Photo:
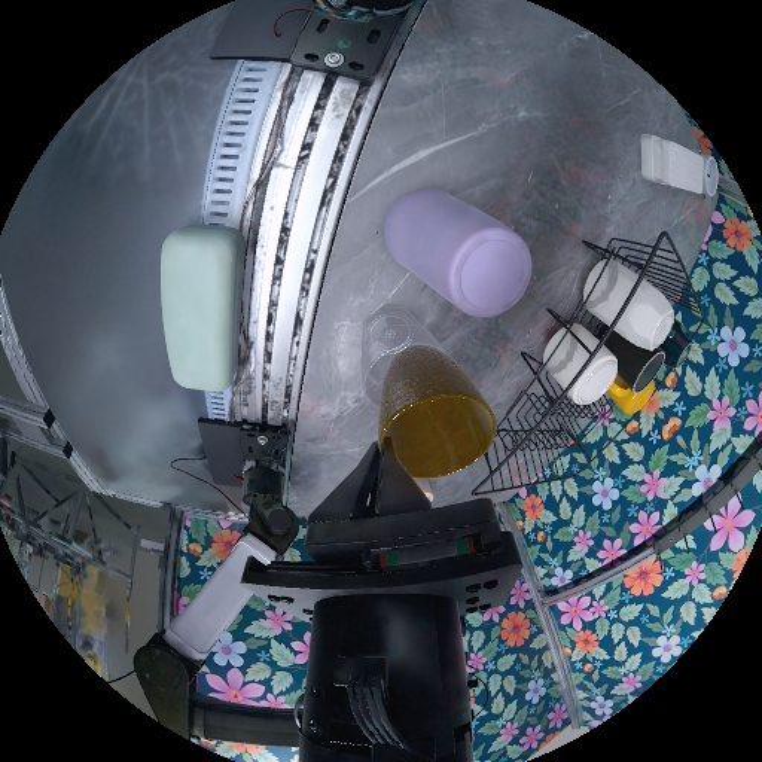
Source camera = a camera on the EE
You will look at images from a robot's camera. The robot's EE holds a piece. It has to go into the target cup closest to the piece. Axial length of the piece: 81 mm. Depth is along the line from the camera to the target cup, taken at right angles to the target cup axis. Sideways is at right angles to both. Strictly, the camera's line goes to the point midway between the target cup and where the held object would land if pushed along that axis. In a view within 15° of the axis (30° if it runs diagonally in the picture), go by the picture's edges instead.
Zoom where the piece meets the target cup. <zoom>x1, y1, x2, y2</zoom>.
<zoom>320, 240, 560, 480</zoom>
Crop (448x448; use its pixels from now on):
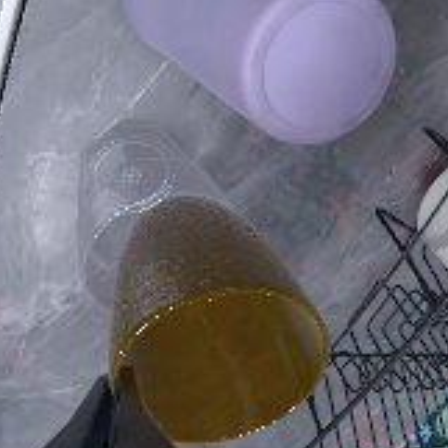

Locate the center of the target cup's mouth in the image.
[166, 264]

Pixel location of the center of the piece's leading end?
[183, 242]

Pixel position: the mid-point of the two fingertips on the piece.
[120, 388]

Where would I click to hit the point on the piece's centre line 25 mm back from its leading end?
[193, 276]

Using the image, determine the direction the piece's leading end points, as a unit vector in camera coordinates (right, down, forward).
[-0.05, -0.56, 0.82]

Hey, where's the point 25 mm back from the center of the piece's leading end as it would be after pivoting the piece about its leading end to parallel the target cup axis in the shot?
[200, 281]

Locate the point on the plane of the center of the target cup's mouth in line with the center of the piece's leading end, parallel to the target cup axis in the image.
[177, 228]

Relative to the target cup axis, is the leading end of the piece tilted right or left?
Right

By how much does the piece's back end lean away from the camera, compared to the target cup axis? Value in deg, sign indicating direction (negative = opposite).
-9

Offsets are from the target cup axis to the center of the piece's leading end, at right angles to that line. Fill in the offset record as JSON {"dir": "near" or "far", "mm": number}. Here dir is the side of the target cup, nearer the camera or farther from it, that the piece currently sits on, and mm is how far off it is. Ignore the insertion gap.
{"dir": "near", "mm": 18.7}

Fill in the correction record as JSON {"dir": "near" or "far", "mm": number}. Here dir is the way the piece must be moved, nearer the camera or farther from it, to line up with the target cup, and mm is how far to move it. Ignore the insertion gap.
{"dir": "far", "mm": 18.7}

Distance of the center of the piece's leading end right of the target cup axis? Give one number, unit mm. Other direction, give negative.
10.9
